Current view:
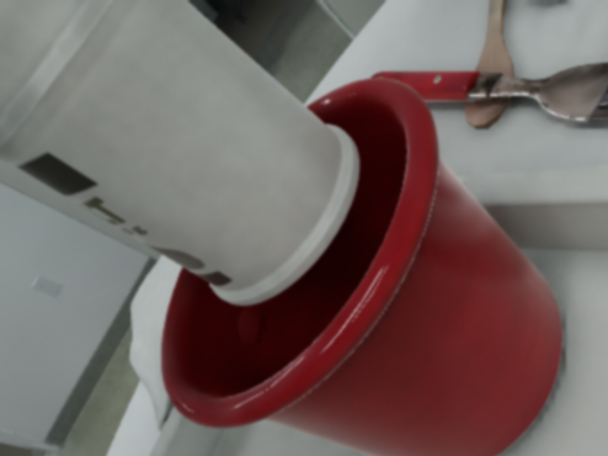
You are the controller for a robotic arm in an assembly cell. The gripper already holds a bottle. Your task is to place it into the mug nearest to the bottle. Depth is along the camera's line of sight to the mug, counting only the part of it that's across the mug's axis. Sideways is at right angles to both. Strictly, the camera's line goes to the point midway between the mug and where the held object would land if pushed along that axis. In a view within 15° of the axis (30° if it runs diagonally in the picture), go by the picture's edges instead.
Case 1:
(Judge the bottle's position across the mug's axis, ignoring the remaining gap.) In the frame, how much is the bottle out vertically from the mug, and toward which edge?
4 mm, toward the top edge
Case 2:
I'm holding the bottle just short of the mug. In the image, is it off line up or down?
up
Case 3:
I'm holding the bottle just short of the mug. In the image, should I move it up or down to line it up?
down
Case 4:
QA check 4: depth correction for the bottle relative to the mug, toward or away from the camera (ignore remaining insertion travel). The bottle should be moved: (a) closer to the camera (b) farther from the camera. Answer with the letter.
b
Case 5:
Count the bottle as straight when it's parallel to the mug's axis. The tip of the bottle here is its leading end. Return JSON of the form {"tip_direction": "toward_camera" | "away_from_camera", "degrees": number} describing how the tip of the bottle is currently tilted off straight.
{"tip_direction": "away_from_camera", "degrees": 3}
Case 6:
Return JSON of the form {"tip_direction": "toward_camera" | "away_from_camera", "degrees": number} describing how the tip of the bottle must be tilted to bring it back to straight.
{"tip_direction": "toward_camera", "degrees": 3}
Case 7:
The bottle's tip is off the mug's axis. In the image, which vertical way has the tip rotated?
Down
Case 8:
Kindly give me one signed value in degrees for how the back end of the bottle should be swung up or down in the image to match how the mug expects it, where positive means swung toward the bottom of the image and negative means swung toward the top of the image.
+2°
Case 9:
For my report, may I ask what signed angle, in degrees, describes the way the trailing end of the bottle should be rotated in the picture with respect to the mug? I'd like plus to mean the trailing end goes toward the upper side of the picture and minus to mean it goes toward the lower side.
-2°
